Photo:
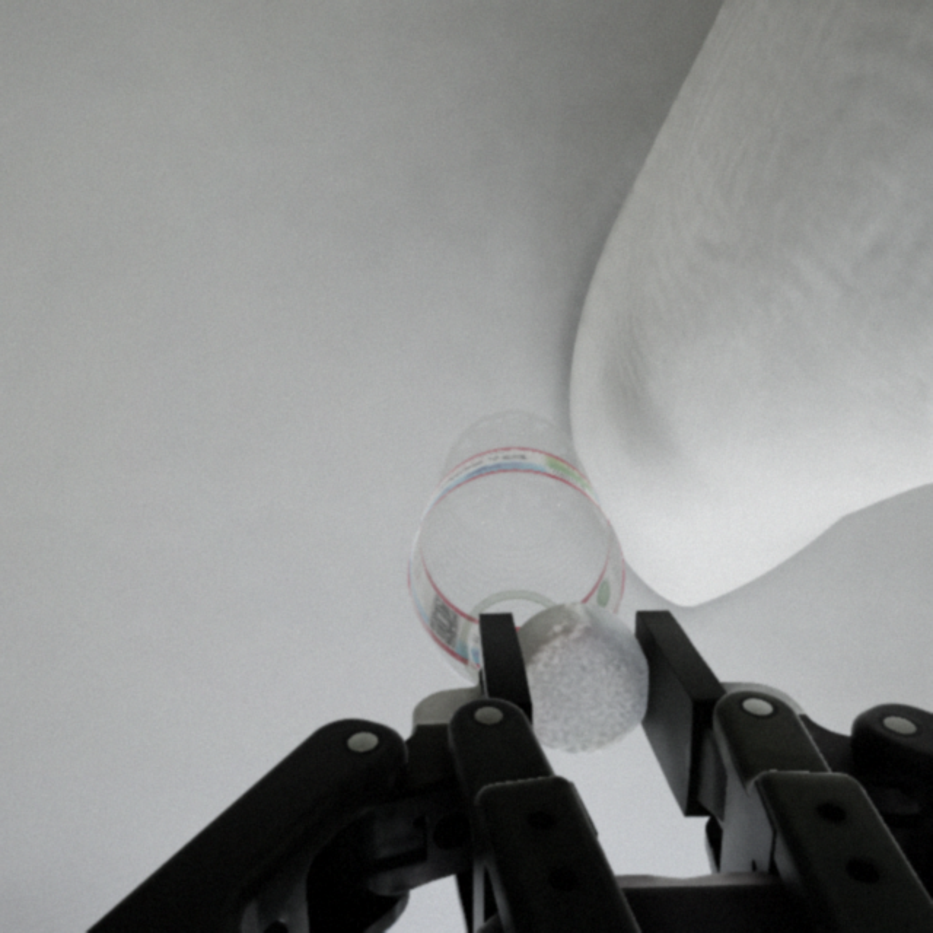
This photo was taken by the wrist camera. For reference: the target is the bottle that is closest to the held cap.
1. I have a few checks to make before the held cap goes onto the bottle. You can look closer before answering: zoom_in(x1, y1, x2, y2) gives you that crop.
zoom_in(380, 500, 730, 850)
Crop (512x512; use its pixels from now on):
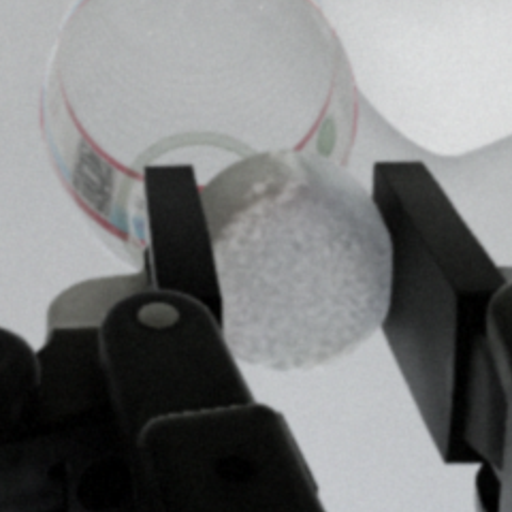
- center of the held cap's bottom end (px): (280, 243)
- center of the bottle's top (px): (201, 242)
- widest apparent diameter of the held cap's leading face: 202 px
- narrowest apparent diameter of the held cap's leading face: 183 px
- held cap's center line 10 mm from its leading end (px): (293, 277)
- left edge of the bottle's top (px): (128, 247)
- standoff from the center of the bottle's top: 14.6 mm
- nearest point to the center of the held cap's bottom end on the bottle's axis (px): (202, 289)
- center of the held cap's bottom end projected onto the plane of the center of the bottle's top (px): (273, 199)

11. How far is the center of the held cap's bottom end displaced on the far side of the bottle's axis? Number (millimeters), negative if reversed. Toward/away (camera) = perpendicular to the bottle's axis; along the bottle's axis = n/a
-6.2

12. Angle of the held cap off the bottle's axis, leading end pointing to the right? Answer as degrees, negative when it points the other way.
-5
